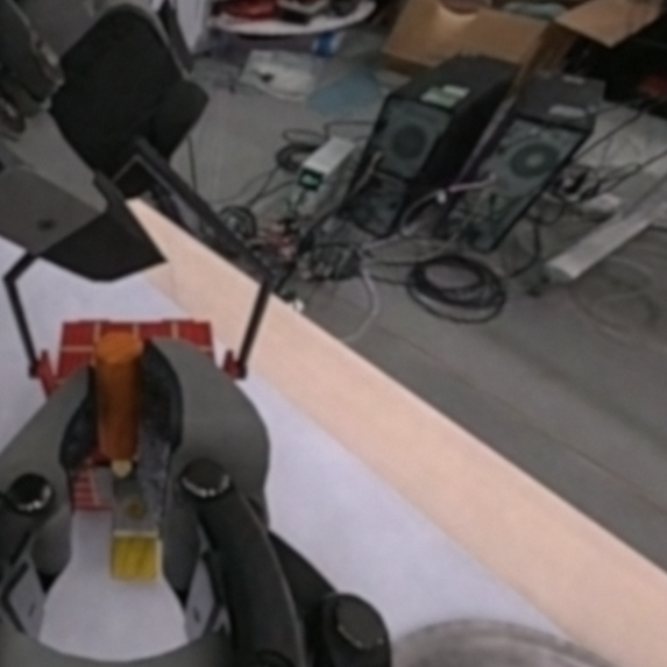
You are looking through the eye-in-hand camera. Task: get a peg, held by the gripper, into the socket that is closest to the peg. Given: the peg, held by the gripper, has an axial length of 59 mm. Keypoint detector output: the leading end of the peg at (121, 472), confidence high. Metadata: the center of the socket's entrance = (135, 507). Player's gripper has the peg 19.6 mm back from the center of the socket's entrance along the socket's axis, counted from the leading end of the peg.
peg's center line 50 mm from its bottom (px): (118, 370)
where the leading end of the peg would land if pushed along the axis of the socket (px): (122, 491)
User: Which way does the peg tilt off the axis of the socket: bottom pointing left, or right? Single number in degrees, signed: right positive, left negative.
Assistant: -0.5
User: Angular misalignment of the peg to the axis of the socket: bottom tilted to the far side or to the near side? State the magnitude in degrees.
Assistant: near side, 11.5 degrees
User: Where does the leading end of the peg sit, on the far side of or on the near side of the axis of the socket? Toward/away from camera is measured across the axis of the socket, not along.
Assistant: far side
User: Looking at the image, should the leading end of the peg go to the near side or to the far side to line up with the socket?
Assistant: near side
